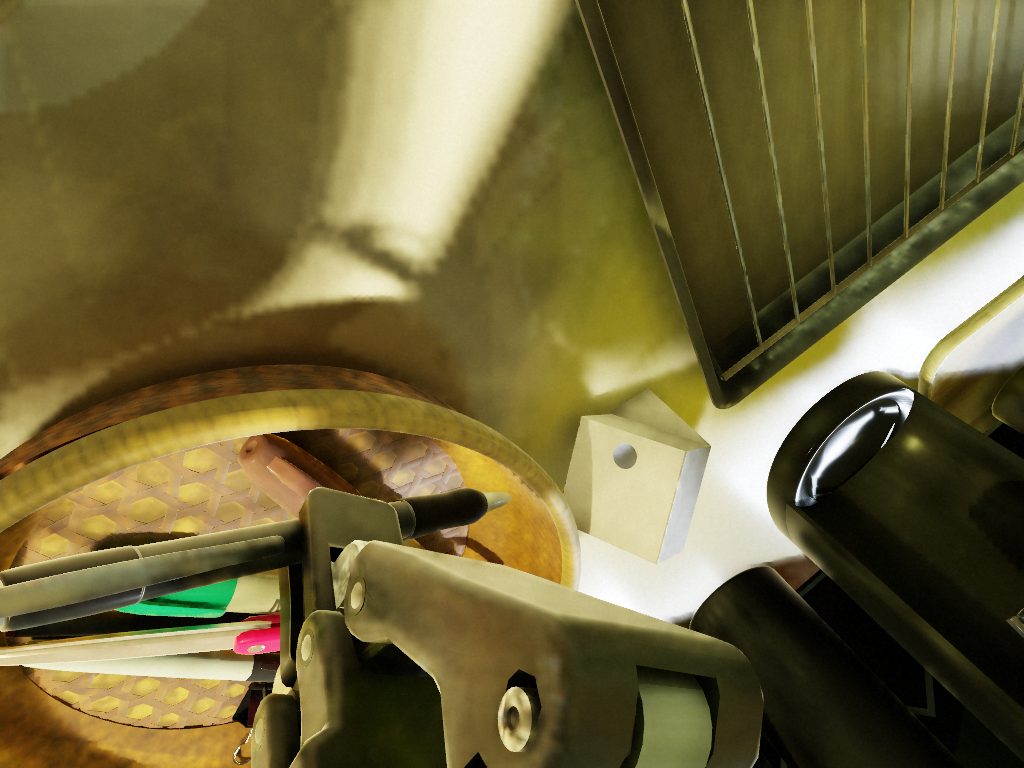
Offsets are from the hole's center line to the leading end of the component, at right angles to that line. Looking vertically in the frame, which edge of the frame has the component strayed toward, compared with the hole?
The bottom edge
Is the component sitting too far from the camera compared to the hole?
No
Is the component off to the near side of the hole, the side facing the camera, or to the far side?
near
